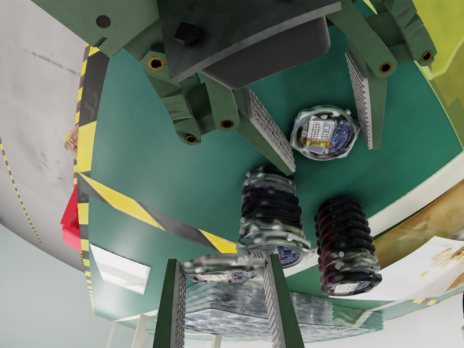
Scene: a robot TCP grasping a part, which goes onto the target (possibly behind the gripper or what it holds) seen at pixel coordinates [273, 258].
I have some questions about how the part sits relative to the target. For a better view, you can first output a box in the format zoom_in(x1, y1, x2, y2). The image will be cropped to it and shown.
zoom_in(70, 68, 350, 348)
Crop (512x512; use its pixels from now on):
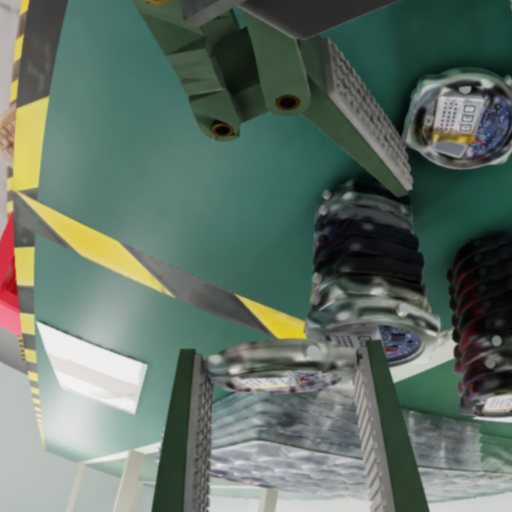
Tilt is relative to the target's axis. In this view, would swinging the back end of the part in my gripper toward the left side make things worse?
No
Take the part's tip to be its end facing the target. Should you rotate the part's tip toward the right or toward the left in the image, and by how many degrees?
Toward the right, 11°
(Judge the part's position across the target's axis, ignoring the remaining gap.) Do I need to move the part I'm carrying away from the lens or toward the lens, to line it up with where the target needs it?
I need to move it away from the lens.
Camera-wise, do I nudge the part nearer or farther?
farther
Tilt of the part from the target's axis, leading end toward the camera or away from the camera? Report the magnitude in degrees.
Toward, 9°
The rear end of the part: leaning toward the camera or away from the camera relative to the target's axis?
Away
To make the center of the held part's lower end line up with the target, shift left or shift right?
Right
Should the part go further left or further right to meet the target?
right
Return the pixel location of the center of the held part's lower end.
[282, 355]
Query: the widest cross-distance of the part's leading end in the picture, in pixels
131 px
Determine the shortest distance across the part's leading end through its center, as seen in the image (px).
33 px
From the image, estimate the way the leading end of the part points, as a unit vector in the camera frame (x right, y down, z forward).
[-0.06, -0.81, 0.58]
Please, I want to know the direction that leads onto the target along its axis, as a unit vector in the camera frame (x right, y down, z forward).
[0.13, -0.71, 0.69]
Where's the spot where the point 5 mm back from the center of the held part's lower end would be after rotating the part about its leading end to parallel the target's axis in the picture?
[280, 369]
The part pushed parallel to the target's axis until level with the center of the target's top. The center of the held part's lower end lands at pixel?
[286, 330]
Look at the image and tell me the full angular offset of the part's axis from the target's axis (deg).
14°
